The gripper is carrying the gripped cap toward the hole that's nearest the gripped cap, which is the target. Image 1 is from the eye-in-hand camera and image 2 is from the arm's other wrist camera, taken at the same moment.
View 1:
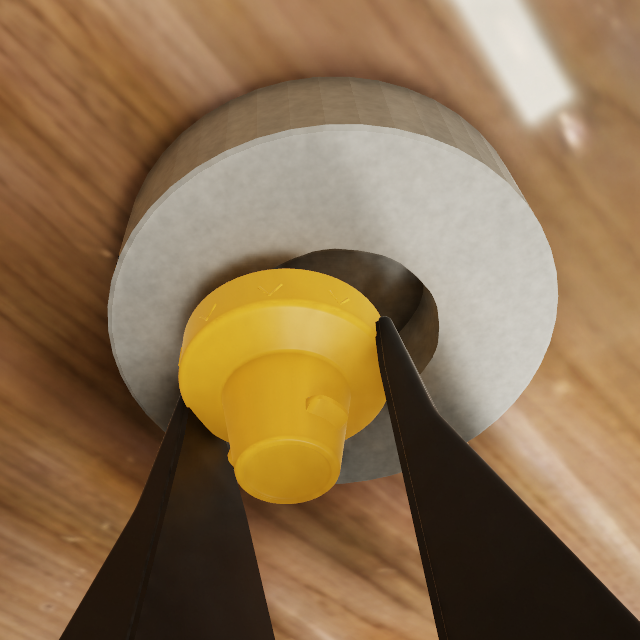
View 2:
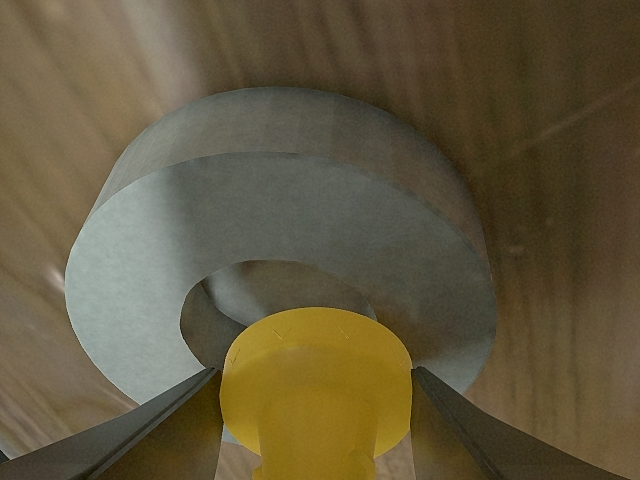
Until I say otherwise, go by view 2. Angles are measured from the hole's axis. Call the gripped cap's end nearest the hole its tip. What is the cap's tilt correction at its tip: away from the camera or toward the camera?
The tip needs 3° toward the camera.
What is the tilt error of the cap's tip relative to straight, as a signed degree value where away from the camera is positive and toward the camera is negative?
+3°
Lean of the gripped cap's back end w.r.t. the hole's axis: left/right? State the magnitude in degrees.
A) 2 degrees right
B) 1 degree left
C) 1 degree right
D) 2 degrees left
A
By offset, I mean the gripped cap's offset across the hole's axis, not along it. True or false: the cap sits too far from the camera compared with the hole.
True
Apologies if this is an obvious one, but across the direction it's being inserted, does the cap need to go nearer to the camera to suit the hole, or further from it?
nearer
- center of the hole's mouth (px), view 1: (335, 338)
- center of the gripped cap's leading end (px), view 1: (285, 350)
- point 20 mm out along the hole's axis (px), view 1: (344, 405)
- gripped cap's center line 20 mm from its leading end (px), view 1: (286, 425)
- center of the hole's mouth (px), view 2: (279, 333)
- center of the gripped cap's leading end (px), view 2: (318, 374)
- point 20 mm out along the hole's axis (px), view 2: (269, 411)
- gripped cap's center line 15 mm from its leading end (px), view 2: (316, 433)
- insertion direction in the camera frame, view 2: [0.06, -0.65, 0.76]
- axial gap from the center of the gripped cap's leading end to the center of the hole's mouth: 5.9 mm
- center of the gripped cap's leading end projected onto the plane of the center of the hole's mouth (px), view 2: (319, 353)
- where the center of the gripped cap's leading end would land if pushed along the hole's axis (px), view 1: (285, 332)
